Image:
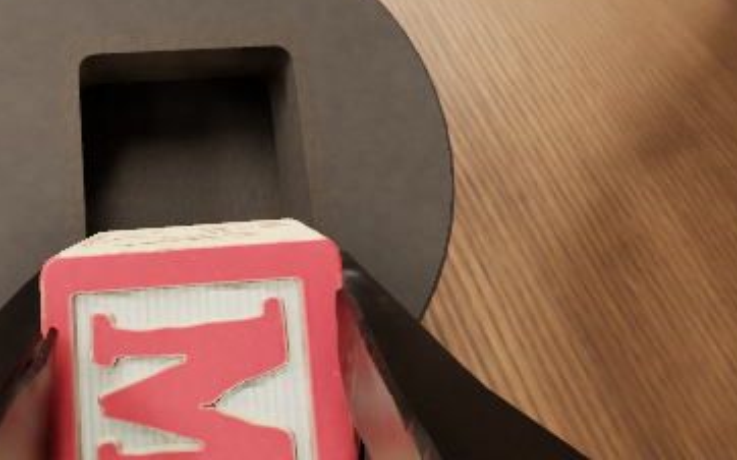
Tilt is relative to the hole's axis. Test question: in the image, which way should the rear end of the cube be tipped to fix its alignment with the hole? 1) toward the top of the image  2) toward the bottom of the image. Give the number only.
1
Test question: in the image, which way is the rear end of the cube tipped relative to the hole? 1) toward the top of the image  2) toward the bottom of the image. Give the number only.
2
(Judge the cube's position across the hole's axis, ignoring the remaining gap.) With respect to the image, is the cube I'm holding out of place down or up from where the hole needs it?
down
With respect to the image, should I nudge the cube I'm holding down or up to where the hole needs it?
up
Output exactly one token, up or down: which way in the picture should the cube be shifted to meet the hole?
up
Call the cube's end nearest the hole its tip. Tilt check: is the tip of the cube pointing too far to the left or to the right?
right
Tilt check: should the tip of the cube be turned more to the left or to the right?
left
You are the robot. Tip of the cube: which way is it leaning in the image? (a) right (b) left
a
